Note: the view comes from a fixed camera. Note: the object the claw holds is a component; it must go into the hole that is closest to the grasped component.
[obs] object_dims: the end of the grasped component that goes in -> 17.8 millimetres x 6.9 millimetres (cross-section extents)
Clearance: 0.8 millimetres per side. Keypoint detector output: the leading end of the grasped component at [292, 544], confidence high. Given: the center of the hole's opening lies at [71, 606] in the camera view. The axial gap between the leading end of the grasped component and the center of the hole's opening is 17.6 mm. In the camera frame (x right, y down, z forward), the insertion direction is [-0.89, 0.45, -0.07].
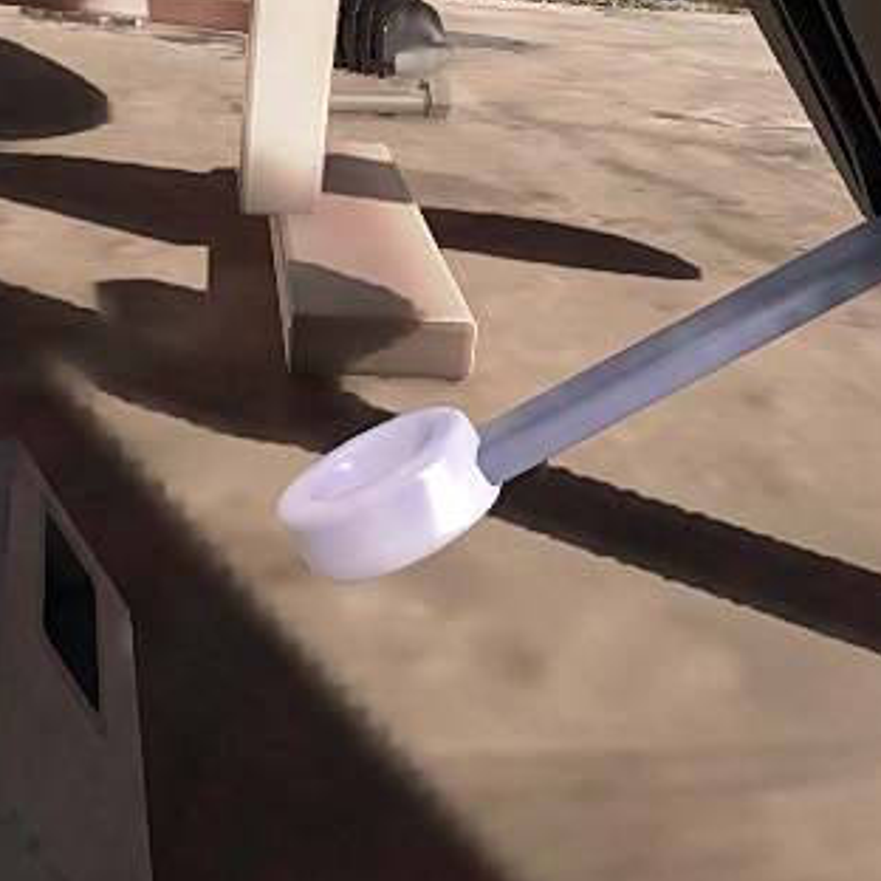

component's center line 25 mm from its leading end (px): [559, 402]
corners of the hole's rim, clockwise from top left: [46, 508], [94, 583], [100, 717], [42, 634]
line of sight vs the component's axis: 85 deg
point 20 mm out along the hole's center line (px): [297, 491]
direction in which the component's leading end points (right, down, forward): [-0.88, 0.46, -0.07]
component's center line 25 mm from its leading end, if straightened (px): [561, 406]
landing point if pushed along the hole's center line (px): [98, 643]

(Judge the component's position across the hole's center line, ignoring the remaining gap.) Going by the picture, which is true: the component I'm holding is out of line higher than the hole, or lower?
lower

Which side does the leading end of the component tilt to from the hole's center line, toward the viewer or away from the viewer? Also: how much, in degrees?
0 deg

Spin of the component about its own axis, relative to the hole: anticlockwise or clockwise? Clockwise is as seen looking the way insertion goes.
clockwise

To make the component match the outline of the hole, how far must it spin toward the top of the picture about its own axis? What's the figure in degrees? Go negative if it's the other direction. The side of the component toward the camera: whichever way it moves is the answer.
-13

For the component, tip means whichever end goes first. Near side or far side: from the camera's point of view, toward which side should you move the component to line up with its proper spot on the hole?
Near side

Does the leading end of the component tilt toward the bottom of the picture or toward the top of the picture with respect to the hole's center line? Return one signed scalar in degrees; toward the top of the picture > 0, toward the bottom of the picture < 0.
-1
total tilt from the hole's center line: 1 deg
